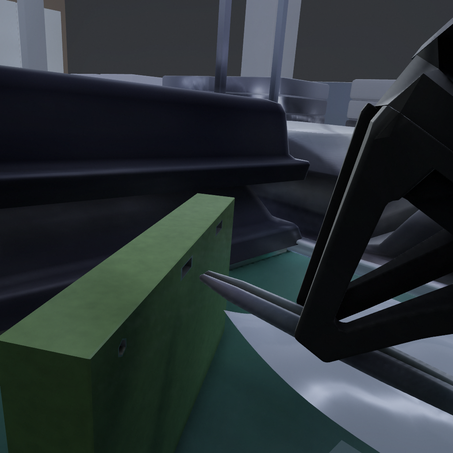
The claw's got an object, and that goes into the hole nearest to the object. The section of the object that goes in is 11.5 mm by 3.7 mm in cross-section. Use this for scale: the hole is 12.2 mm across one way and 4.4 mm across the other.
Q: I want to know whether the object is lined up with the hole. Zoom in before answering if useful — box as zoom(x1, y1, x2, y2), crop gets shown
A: zoom(130, 190, 310, 370)
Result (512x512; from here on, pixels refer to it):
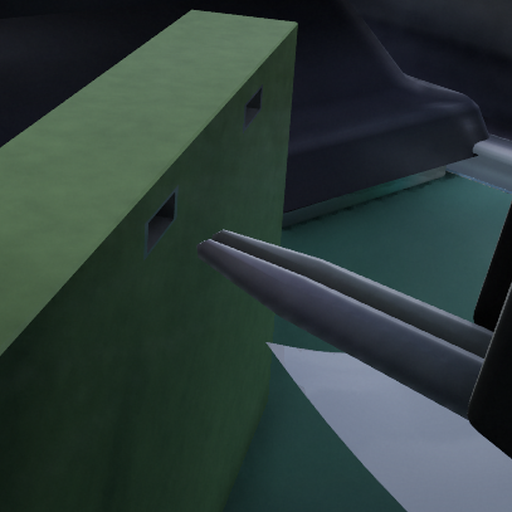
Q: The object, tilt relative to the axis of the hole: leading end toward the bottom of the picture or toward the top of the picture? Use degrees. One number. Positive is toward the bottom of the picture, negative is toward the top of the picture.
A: -16
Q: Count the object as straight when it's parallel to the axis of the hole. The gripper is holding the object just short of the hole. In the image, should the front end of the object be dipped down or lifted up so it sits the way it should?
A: down
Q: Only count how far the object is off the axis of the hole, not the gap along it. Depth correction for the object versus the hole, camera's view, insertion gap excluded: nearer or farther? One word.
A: farther
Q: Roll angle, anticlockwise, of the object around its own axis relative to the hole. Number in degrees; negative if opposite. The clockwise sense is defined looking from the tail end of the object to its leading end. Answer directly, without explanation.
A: -6
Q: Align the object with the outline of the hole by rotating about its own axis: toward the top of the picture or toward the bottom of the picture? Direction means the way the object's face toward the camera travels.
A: down
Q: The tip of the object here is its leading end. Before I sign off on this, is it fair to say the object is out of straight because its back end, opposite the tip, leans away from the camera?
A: Yes
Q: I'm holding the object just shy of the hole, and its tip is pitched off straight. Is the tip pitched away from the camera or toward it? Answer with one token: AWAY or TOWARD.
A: TOWARD
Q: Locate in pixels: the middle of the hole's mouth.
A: [161, 221]
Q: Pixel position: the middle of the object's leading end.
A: [203, 239]
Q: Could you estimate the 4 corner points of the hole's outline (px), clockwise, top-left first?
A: [175, 191], [173, 219], [147, 253], [148, 223]
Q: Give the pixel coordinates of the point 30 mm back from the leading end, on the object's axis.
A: [407, 337]
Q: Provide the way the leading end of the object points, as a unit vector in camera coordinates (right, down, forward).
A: [-0.90, -0.41, 0.15]
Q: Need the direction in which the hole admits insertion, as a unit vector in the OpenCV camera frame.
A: [-0.97, -0.13, 0.18]
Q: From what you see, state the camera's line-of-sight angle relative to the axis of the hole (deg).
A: 75°
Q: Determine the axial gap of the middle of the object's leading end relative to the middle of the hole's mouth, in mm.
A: 7.1 mm
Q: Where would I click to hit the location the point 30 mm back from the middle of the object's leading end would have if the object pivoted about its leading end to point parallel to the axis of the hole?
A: [425, 274]
